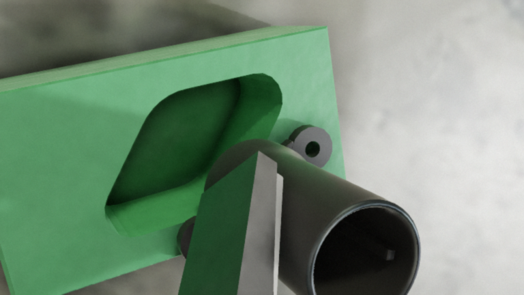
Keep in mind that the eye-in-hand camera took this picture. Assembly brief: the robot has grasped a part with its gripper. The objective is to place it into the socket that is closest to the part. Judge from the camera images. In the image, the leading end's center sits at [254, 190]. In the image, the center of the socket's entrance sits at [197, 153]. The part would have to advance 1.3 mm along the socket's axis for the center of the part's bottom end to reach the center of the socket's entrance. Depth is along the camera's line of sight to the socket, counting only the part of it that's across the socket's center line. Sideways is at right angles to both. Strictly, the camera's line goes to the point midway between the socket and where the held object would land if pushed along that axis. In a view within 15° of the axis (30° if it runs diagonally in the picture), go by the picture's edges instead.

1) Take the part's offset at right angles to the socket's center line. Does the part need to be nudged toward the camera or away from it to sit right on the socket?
Toward it

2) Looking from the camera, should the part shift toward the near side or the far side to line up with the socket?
Near side

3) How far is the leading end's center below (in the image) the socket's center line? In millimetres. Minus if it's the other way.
0.5
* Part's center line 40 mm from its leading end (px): [350, 254]
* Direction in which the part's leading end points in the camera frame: [-0.41, -0.20, 0.89]
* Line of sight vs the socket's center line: 22°
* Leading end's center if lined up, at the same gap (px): [199, 154]
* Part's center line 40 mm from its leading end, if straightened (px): [352, 251]
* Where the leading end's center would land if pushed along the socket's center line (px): [251, 189]
